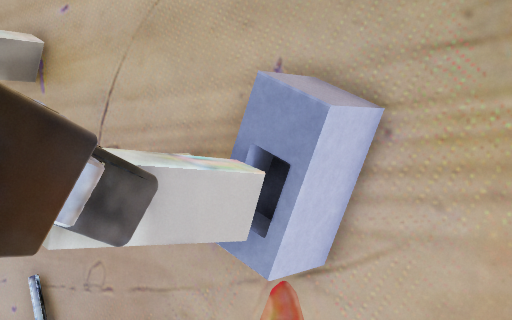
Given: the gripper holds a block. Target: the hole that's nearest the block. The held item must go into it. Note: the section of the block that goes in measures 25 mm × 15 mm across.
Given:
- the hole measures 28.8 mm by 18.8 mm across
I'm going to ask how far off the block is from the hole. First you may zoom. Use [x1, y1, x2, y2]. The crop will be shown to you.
[110, 110, 310, 310]
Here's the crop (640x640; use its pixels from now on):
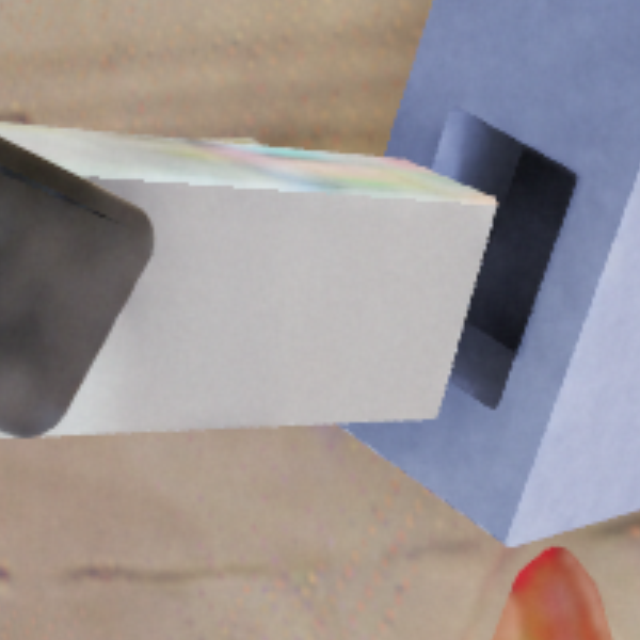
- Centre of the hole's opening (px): (474, 257)
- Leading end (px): (421, 287)
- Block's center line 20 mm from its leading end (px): (286, 282)
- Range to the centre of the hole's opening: 22.7 cm
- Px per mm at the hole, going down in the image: 9.1
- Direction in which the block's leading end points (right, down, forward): [0.66, 0.07, 0.75]
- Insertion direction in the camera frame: [0.63, -0.04, 0.78]
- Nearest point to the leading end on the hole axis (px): (435, 261)
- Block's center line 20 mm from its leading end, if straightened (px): (292, 304)
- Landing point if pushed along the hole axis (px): (460, 282)

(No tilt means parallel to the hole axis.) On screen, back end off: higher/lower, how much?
Higher, 6°

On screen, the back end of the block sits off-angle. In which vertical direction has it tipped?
Up

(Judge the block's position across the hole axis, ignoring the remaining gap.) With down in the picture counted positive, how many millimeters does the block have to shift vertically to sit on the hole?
-2.6 mm

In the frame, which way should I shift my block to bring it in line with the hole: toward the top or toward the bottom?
top

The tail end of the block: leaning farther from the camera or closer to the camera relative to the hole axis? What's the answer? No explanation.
Farther

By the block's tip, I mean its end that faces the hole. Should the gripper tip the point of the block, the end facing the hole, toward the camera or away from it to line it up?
Away from it

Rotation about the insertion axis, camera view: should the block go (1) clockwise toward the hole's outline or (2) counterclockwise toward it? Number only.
1
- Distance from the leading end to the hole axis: 3.5 mm
